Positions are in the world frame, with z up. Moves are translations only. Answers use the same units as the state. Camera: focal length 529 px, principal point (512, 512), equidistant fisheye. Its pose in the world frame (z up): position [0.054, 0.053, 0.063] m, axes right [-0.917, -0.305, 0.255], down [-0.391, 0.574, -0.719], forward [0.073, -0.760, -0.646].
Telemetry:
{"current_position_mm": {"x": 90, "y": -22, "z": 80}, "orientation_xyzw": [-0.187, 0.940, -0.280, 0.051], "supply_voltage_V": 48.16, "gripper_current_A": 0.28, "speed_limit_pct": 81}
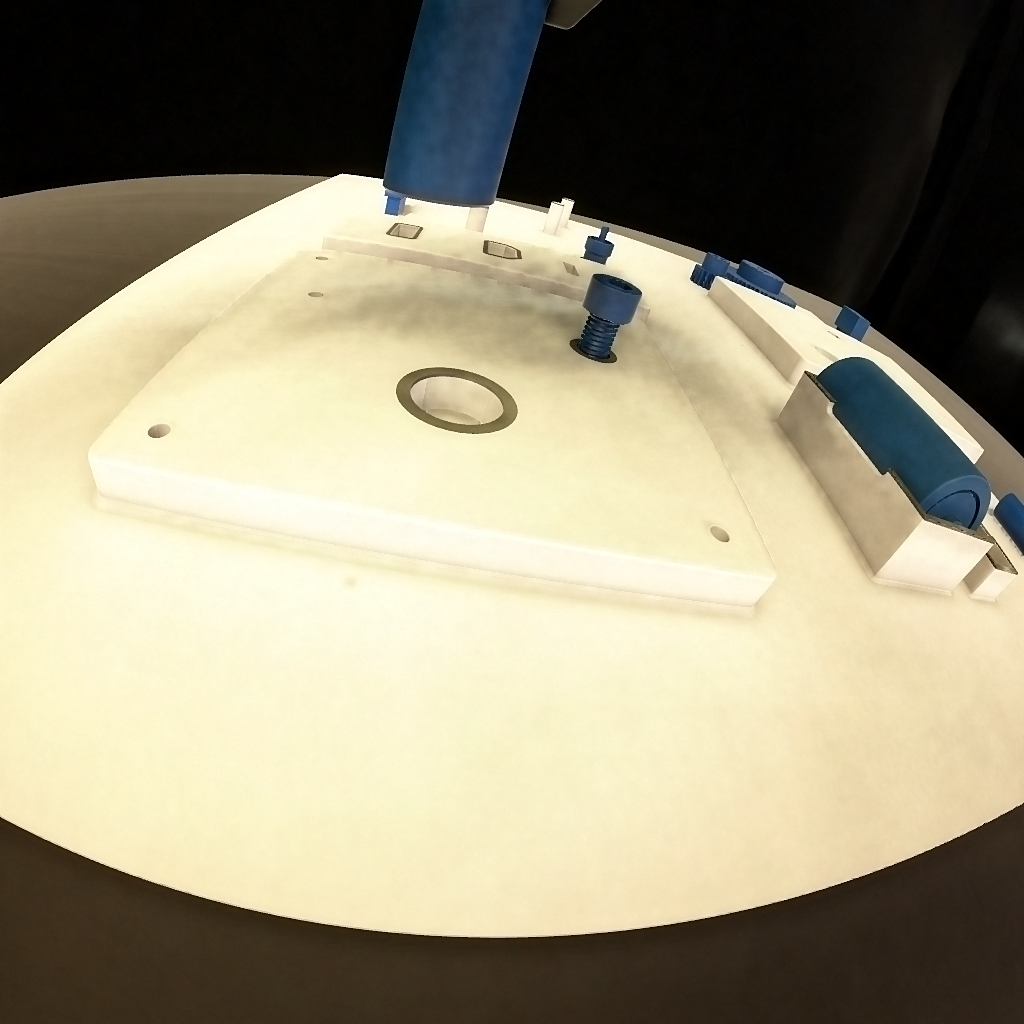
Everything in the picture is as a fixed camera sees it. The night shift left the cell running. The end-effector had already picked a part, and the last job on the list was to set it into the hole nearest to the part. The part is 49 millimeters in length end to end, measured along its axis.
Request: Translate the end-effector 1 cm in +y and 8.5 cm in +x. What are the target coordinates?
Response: {"x": 175, "y": -12, "z": 80}
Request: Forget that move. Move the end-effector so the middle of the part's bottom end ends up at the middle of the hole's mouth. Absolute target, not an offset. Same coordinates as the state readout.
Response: {"x": 82, "y": -29, "z": 45}
